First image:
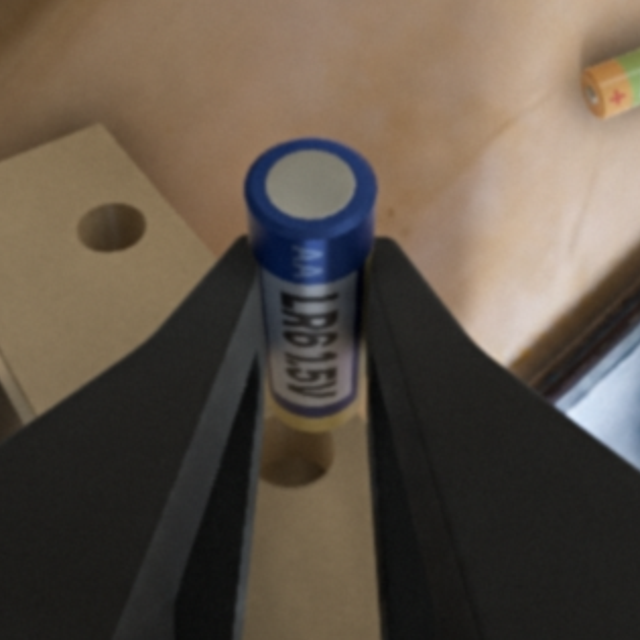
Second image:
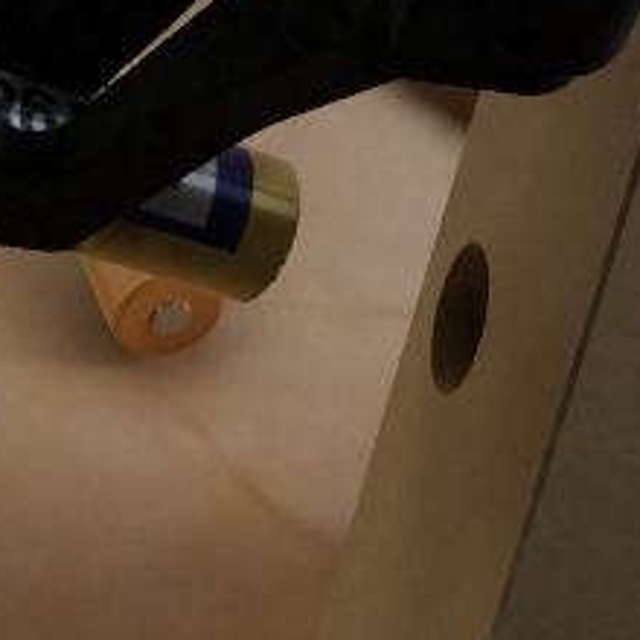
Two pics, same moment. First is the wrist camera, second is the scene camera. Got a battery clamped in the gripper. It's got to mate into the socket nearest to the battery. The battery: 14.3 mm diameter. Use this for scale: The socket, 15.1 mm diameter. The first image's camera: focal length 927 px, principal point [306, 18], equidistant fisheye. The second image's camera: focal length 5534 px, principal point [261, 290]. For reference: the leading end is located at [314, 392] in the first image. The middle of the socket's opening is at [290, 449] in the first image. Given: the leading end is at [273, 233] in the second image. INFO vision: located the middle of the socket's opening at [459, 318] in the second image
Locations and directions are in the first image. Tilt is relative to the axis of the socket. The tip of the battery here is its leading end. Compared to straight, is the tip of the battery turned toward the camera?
No
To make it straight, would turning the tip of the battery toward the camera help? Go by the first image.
Yes
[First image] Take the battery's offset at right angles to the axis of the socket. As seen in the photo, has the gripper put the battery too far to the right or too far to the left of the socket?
It has put it too far to the right.
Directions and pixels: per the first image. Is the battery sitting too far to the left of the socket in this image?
No
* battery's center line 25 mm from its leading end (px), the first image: [313, 306]
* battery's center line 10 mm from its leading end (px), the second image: [181, 205]
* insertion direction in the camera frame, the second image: [0.94, 0.19, 0.29]
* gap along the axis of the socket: 19.9 mm
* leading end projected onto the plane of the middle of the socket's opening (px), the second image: [465, 273]
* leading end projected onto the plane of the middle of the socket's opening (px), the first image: [314, 459]
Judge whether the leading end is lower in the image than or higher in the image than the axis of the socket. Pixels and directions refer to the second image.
higher
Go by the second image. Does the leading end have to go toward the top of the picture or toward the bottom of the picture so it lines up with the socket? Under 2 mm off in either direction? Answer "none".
down
